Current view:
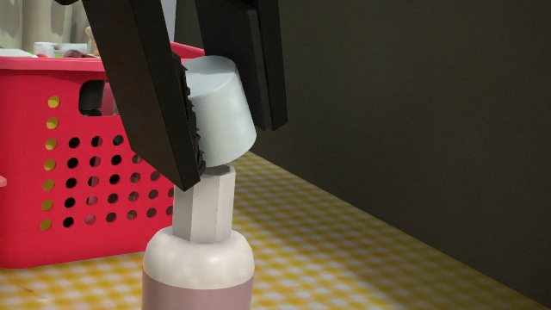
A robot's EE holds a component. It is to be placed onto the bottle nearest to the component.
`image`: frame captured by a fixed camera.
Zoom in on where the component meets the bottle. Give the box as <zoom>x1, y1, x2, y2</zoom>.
<zoom>120, 50, 280, 210</zoom>
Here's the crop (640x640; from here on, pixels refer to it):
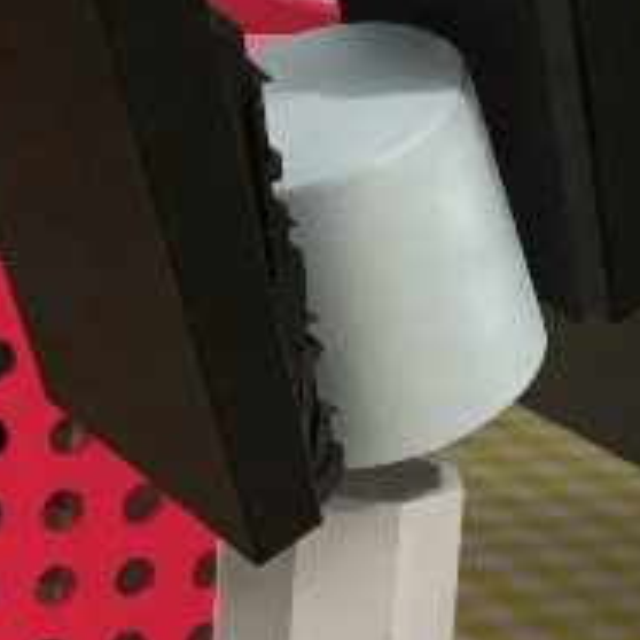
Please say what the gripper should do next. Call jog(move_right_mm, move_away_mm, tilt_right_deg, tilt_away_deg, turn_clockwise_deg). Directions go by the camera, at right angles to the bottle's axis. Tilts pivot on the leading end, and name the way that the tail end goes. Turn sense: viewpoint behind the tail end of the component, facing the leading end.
jog(-3.5, 1.1, 19, 21, 0)
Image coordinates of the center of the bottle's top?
x=343, y=470
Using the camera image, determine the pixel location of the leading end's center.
x=393, y=376
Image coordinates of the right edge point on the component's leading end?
x=547, y=343
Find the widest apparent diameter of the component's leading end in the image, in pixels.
317
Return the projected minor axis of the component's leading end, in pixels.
166
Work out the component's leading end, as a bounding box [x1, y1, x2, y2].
[240, 286, 546, 472]
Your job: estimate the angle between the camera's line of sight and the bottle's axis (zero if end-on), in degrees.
76
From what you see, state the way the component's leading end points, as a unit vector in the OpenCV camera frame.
[0.23, 0.80, 0.55]
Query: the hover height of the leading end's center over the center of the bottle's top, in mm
8.4
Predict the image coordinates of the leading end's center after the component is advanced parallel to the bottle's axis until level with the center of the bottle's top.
x=385, y=477
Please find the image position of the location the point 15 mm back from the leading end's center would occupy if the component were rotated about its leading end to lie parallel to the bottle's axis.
x=406, y=193
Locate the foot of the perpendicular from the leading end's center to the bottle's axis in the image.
x=350, y=370
